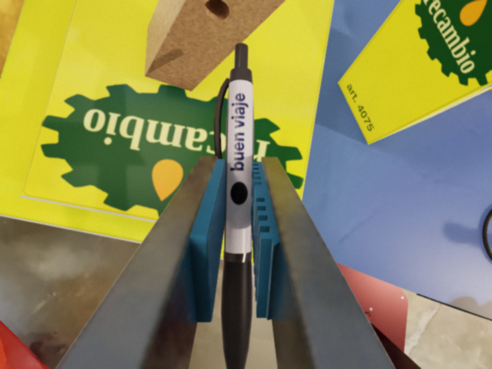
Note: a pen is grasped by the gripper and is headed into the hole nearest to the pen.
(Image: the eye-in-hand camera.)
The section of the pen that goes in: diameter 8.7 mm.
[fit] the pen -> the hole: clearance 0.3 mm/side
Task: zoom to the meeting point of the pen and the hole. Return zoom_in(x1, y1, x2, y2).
zoom_in(150, 0, 330, 180)
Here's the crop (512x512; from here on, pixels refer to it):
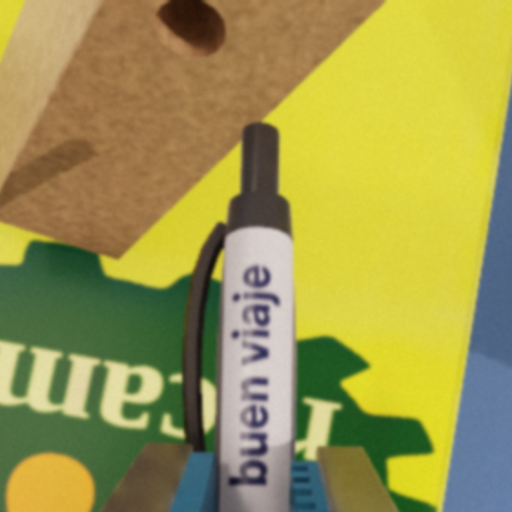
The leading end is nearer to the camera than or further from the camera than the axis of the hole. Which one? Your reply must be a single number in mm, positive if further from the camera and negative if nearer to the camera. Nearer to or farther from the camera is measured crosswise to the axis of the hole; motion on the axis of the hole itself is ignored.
2.4
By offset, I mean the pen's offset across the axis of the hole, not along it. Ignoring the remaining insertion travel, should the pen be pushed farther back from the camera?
No.
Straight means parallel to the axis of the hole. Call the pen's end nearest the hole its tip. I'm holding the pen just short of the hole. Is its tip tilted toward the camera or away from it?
Toward the camera.
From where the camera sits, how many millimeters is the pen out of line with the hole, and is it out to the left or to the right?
9.8 mm, to the right
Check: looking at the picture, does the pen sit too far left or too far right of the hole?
Too far right
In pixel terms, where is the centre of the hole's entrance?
(190, 29)
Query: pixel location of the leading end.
(260, 134)
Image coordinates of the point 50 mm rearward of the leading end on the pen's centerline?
(253, 504)
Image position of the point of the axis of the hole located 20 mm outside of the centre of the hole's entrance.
(185, 173)
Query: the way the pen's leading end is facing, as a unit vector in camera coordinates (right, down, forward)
[0.02, -1.00, 0.04]
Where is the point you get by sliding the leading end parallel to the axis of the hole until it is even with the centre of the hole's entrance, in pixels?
(262, 51)
